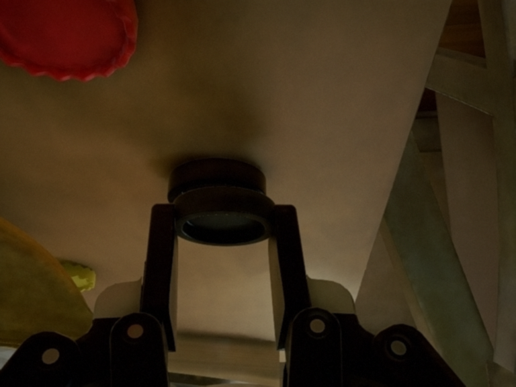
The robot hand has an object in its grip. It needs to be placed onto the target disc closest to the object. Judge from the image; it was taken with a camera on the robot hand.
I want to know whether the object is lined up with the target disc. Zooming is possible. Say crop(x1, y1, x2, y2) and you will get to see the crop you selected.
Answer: crop(90, 50, 330, 290)
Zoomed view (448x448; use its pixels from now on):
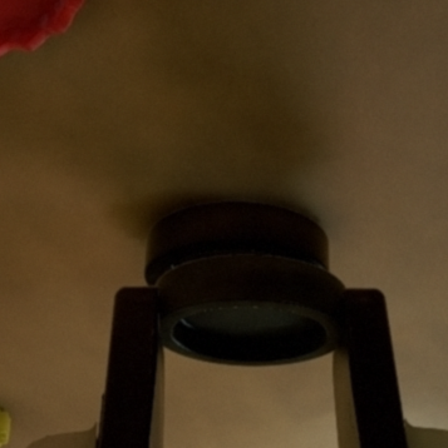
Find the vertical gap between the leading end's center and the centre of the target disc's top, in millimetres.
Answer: 4.8
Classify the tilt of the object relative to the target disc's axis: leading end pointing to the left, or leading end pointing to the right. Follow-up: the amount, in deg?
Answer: 1° right
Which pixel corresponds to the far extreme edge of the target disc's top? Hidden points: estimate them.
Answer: [237, 316]
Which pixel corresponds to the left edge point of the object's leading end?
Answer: [153, 290]
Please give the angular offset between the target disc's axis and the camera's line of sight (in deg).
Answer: 66
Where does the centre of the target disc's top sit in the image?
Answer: [237, 282]
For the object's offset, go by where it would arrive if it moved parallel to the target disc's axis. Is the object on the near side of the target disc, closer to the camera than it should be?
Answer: Yes
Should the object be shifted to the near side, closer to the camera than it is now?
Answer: No
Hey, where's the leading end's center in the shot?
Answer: [251, 293]
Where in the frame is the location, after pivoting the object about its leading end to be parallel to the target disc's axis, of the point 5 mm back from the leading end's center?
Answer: [250, 321]
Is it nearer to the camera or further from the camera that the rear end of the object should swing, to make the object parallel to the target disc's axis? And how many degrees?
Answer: 1° nearer
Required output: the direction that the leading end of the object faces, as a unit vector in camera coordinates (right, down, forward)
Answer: [0.00, -0.91, 0.41]
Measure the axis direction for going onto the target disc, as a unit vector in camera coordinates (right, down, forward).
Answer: [-0.01, -0.91, 0.42]
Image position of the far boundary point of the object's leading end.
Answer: [250, 327]
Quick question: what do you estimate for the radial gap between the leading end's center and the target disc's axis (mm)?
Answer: 6.8
